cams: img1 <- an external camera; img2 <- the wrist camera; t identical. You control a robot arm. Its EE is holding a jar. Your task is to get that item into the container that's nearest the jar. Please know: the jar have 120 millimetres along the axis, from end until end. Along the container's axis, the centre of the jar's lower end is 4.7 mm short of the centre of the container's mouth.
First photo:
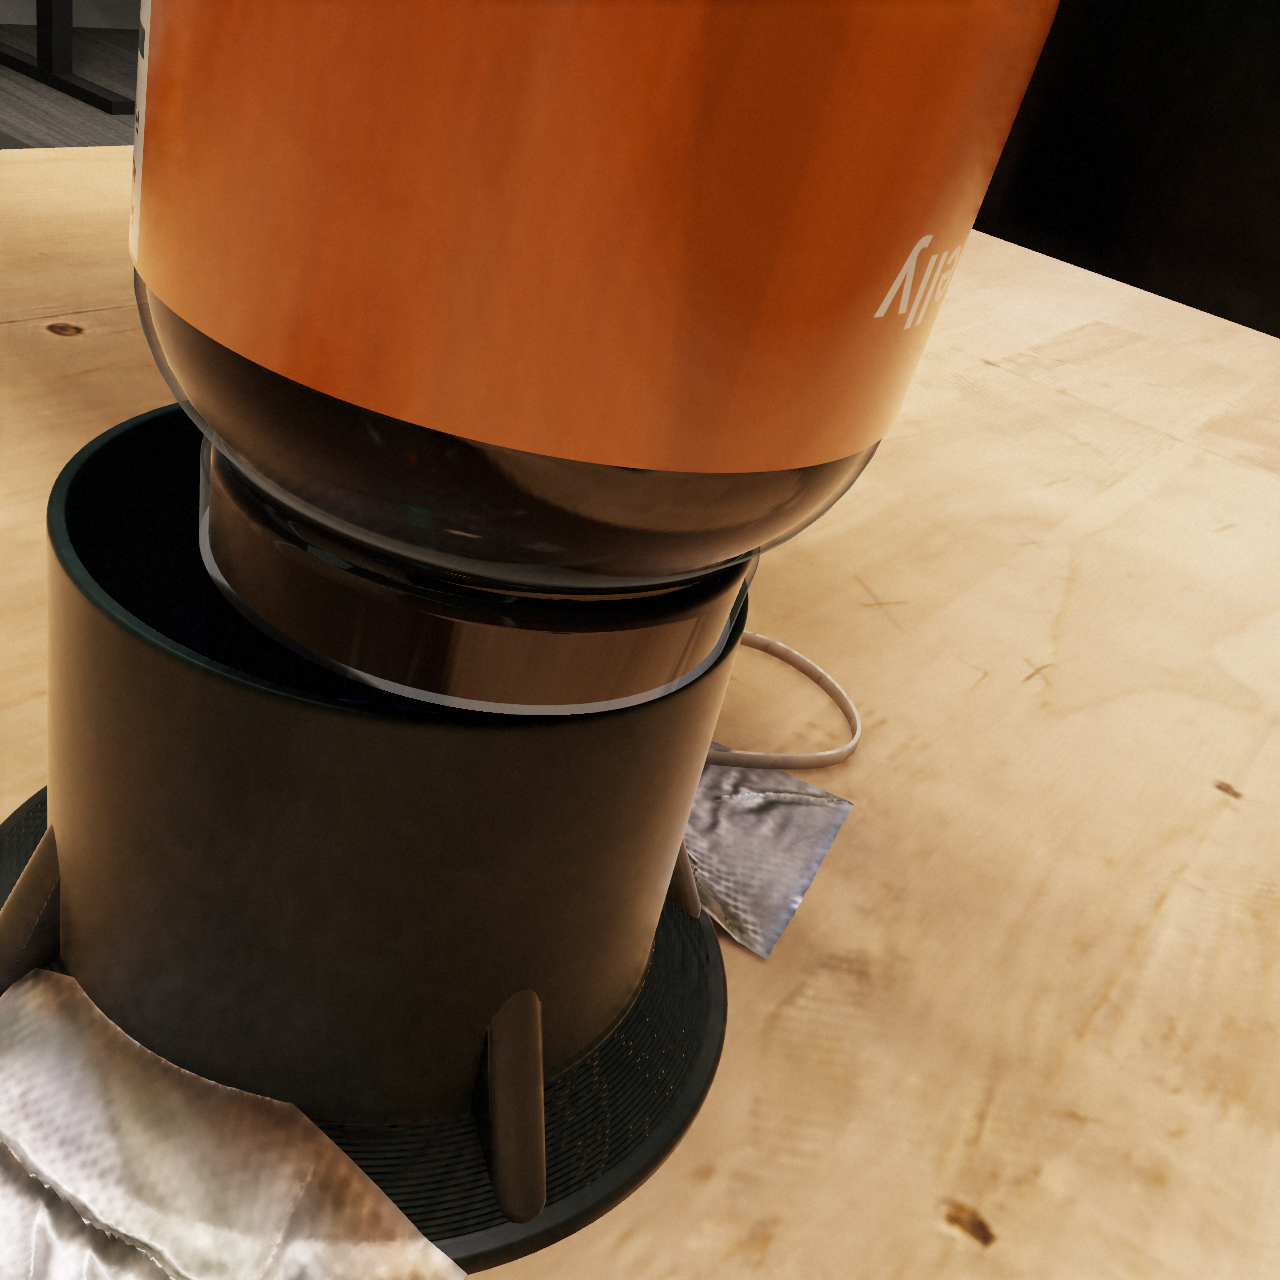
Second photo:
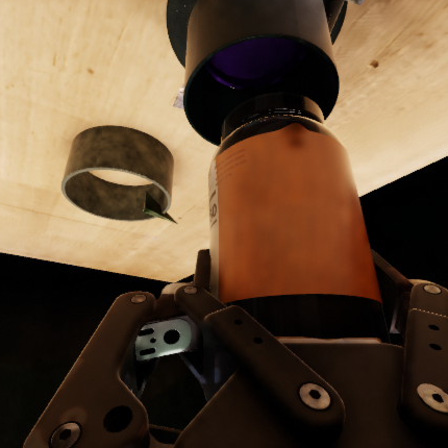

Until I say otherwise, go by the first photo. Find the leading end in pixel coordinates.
(476, 559)
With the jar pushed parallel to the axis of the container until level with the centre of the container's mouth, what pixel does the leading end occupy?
(469, 597)
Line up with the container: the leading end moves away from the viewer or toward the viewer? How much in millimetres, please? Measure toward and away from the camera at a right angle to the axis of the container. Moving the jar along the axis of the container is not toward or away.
15 mm away
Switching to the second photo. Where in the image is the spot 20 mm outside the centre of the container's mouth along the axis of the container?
(260, 135)
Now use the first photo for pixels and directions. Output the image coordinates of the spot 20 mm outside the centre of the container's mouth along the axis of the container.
(442, 361)
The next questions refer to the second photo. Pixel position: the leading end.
(270, 131)
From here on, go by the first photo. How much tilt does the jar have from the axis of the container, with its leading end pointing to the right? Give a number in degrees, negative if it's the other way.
-1
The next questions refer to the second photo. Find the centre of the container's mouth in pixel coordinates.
(258, 106)
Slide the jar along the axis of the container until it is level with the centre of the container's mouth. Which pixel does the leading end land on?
(270, 125)
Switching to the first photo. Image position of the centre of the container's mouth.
(419, 523)
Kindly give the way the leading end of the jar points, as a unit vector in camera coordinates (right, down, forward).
[-0.23, 0.84, 0.50]
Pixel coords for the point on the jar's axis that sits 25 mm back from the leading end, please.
(520, 336)
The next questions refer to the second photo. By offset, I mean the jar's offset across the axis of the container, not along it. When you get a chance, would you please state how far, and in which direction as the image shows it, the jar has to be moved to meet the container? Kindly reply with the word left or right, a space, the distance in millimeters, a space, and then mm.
left 6 mm
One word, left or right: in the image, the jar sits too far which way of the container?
right
